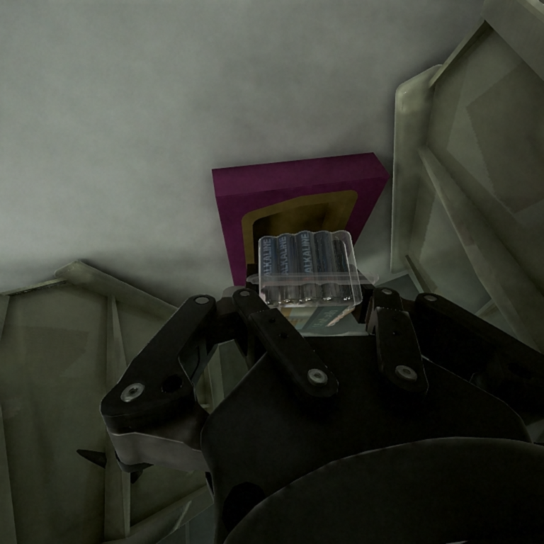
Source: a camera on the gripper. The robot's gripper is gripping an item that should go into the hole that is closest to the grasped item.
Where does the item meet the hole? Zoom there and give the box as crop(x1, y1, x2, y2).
crop(220, 180, 410, 370)
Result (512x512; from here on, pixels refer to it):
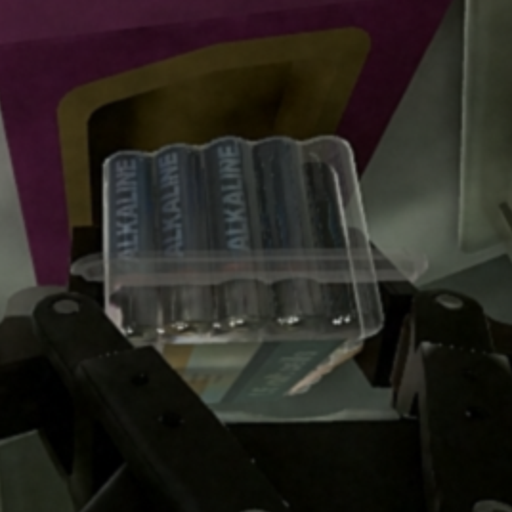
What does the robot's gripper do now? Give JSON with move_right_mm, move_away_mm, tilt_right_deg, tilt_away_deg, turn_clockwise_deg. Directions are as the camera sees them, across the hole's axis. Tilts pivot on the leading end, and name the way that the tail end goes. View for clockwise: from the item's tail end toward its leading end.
{"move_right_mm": 0.1, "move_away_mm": 0.9, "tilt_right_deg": 12, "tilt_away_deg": -4, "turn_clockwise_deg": 1}
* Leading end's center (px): [211, 205]
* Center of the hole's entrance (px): [200, 169]
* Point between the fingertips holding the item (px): [209, 258]
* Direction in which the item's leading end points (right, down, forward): [-0.03, -0.91, 0.41]
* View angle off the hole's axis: 54 degrees
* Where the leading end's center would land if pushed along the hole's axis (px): [198, 167]
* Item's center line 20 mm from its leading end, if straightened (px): [233, 271]
